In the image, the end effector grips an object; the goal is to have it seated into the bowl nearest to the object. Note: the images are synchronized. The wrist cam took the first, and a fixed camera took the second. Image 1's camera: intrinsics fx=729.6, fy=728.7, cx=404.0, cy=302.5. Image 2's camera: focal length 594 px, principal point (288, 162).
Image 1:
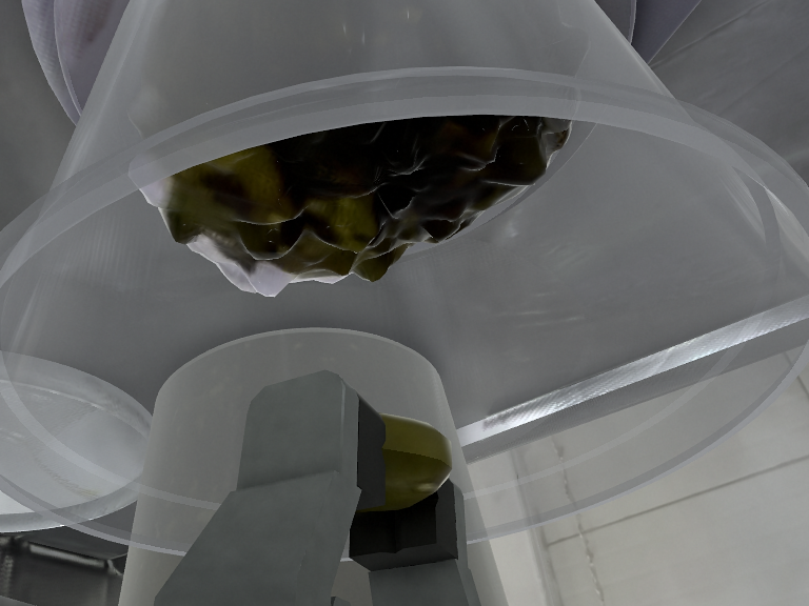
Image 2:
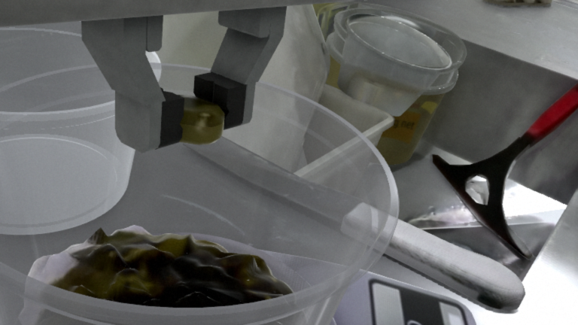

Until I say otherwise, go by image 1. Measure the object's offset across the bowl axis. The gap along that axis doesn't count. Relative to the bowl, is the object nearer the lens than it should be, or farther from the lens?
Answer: Nearer
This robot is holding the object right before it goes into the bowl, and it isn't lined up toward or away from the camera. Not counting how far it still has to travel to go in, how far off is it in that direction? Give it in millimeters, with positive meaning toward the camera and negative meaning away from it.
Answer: +4.1 mm
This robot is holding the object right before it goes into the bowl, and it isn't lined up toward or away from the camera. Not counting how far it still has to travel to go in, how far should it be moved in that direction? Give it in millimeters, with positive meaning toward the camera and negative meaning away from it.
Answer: -4.1 mm
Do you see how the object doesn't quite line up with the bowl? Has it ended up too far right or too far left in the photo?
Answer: It's ended up too far left.
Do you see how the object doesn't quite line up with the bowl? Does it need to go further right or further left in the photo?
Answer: It needs to go further right.
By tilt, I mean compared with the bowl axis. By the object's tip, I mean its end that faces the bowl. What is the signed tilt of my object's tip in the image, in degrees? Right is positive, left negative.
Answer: 8°
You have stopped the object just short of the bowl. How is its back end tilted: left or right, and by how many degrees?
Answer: Left, 8°
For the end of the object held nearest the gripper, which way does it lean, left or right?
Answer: left
